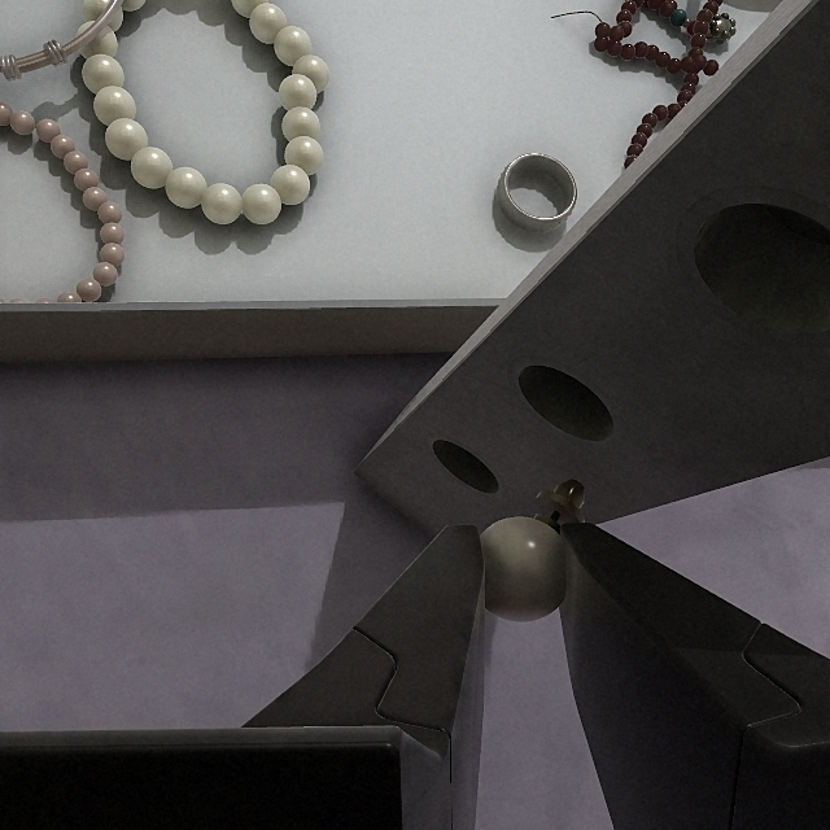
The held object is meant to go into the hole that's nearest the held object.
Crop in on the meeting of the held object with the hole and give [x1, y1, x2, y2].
[440, 380, 780, 720]
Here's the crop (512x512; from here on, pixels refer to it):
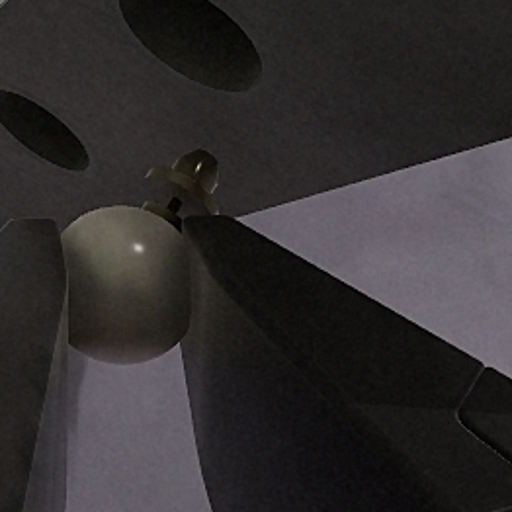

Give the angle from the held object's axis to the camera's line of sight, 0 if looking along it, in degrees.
67°

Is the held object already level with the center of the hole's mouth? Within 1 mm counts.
no

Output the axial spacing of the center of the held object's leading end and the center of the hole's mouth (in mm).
9.5 mm

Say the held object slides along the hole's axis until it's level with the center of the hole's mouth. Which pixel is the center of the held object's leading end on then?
(263, 75)

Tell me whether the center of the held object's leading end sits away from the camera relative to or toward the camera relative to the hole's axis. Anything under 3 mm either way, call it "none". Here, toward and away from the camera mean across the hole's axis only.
none

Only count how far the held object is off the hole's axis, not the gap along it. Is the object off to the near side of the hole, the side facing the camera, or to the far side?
near

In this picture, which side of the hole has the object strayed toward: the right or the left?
It has strayed toward the right.

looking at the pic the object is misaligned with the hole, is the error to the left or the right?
to the right

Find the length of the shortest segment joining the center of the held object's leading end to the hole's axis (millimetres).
7.7 mm

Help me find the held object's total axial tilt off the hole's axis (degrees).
0°
